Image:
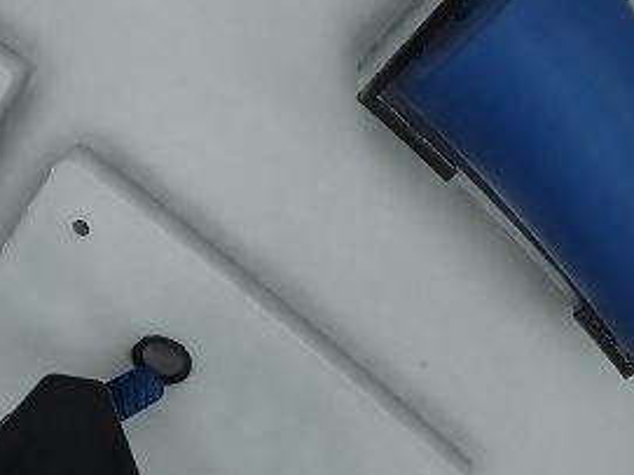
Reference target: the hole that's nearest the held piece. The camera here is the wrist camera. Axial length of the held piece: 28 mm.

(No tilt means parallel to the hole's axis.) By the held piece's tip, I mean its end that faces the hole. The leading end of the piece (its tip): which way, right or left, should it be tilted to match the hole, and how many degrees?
Left, 23°

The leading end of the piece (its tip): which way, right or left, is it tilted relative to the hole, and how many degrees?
Right, 23°

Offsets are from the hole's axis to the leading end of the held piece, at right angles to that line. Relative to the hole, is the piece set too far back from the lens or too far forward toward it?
Too far back from the lens, 4.4 mm.

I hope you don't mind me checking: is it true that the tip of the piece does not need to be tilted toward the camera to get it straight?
No

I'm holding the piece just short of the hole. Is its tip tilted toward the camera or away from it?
Away from the camera.
